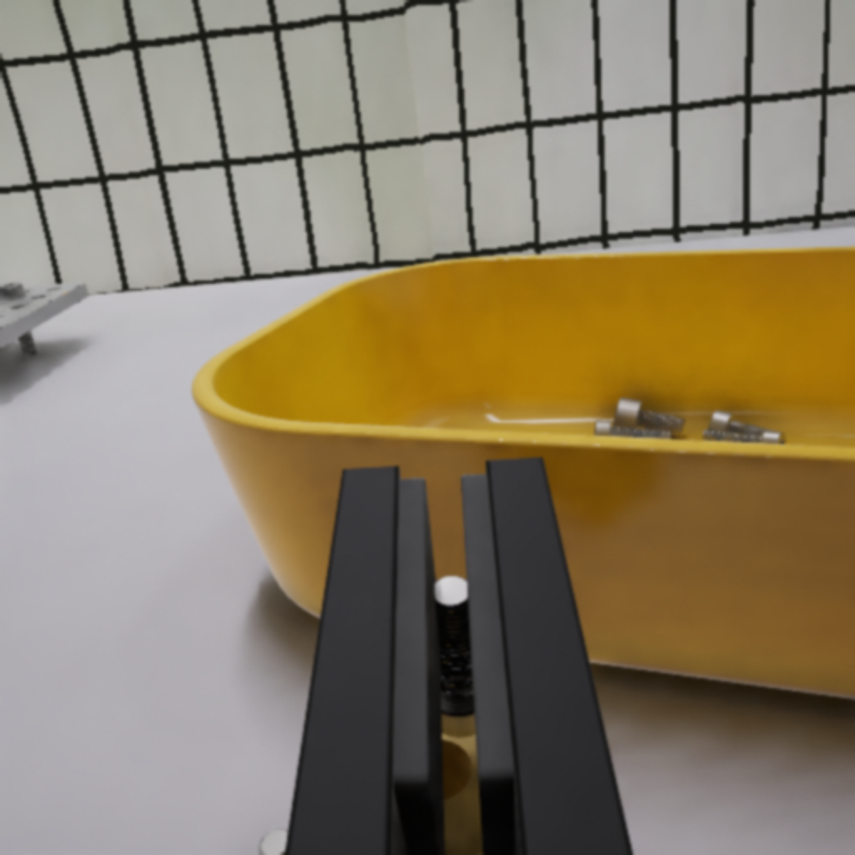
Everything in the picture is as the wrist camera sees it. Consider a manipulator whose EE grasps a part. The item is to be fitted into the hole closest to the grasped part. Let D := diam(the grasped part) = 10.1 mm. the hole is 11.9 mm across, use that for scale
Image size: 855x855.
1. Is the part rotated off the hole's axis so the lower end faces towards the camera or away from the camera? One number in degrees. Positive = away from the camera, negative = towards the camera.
+15
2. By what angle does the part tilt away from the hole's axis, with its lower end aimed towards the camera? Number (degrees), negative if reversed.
-15
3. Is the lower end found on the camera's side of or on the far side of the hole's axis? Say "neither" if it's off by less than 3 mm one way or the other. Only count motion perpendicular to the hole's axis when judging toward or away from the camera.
neither
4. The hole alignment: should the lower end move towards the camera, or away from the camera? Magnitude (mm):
1.4 mm towards
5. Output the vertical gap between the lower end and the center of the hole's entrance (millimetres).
9.8
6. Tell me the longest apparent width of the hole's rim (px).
80
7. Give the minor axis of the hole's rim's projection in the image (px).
62
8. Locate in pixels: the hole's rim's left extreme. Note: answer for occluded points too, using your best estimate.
[392, 774]
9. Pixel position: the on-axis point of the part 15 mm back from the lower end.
[455, 644]
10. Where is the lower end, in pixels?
[460, 708]
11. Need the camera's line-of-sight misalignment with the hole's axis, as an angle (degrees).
44
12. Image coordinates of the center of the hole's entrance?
[432, 769]
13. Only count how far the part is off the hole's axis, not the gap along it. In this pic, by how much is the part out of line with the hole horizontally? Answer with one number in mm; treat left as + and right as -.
-5.2 mm
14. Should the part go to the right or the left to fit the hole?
It should go to the left.
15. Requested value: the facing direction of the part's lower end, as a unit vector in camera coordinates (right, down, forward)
[0.07, 0.79, 0.61]
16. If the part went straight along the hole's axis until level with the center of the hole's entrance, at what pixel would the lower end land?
[465, 758]
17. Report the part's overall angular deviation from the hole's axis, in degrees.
15
